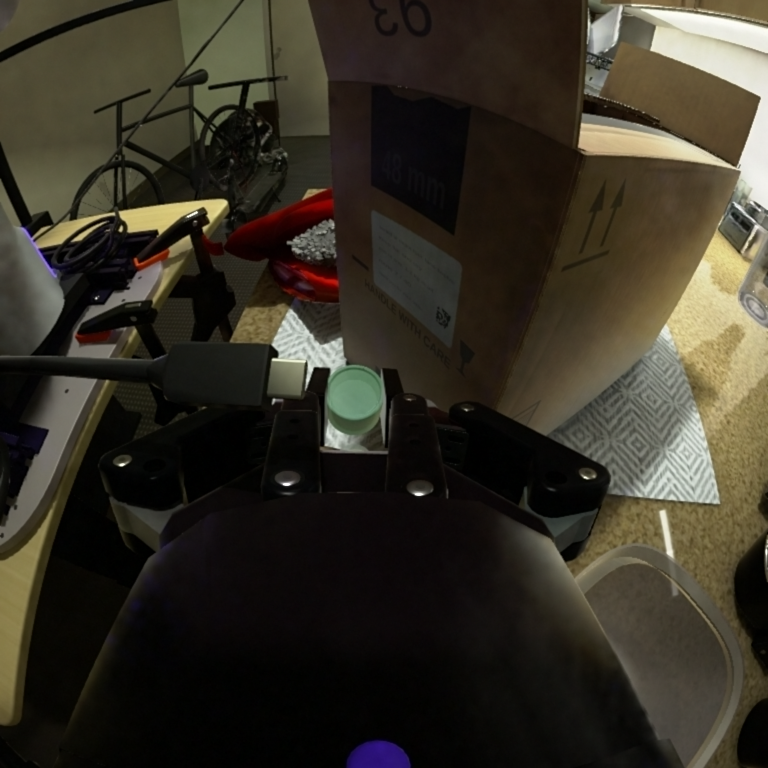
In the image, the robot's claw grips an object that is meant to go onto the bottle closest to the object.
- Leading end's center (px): [353, 410]
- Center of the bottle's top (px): [353, 460]
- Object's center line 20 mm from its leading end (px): [354, 391]
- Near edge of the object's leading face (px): [355, 435]
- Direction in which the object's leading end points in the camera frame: [-0.10, 0.43, 0.90]
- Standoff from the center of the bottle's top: 35.0 mm
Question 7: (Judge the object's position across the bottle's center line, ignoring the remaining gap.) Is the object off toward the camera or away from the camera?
away from the camera
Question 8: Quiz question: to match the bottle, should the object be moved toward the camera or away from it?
Toward it
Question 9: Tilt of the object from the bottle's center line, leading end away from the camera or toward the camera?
Away
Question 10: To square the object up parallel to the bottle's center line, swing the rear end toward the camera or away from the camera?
Away
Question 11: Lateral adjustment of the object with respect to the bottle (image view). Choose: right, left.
Left
